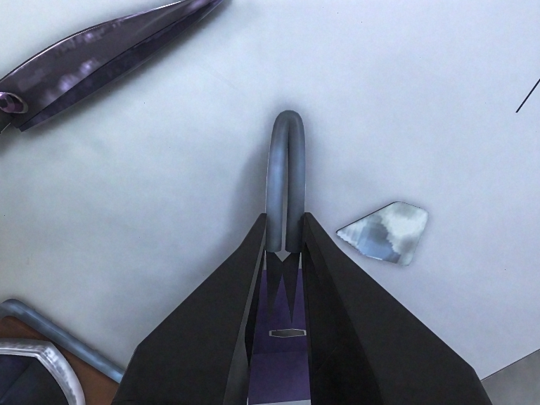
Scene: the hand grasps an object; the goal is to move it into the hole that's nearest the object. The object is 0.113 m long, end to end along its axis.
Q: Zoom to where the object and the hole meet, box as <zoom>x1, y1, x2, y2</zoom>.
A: <zoom>200, 200, 350, 350</zoom>
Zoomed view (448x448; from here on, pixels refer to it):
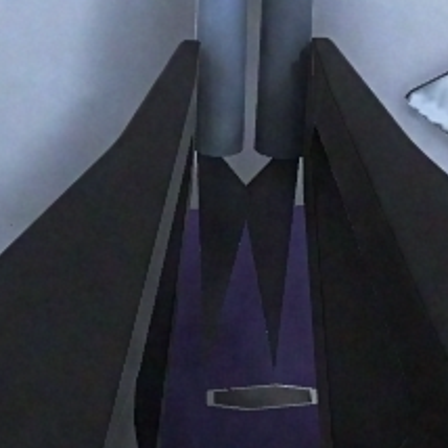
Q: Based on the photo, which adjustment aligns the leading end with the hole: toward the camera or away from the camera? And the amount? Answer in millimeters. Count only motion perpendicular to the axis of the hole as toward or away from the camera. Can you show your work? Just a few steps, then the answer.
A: Leading end at [239, 373], hole at [262, 397]
Gap along the axis ≈ 2.6 mm
Pushed straight in, it lands at [238, 383]
Its miss has a component of 10.2 px away from the camera
Scale that way ≈ 5.07 px/mm
Offset = 10.2 / 5.07 = 2.0 mm
Final answer: toward, 2.0 mm
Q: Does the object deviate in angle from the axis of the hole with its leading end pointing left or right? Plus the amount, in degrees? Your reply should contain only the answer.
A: right, 1°
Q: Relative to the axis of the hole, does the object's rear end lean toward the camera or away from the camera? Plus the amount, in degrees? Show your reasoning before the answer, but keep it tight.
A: If it were straight, the object would be seen about 39° from end-on
It's seen about 55° from end-on
Its rear end leans 55 - 39 = 16° away from the camera, so its leading end points toward the camera
Final answer: away, 16°
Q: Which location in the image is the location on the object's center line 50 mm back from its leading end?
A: [250, 104]
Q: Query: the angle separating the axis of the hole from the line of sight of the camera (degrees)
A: 37°
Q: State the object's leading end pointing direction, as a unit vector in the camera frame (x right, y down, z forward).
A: [-0.04, 0.99, 0.09]
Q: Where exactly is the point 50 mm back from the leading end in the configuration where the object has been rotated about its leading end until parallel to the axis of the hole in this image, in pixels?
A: [253, 138]
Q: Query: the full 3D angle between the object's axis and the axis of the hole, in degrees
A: 16°
